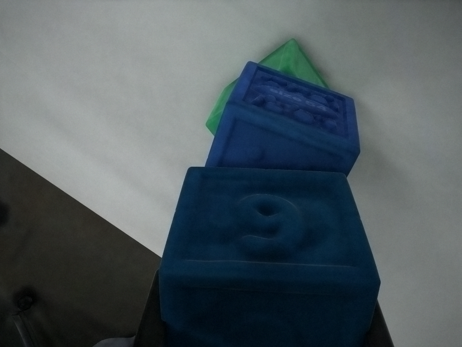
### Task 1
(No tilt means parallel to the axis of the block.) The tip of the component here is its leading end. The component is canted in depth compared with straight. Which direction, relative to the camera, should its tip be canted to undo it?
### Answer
Toward the camera

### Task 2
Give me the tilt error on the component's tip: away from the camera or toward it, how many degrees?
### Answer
Away from the camera, 2°

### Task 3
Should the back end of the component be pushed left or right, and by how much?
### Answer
Left, 8°

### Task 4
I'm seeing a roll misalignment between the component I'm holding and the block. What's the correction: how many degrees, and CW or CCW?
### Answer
16° CW

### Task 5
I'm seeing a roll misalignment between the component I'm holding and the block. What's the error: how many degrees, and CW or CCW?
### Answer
16° CCW

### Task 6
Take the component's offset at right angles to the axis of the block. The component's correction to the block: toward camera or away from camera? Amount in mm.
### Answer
Toward camera, 9.1 mm.

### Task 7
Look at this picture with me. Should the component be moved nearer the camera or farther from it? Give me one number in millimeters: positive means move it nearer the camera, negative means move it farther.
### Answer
+9.1 mm
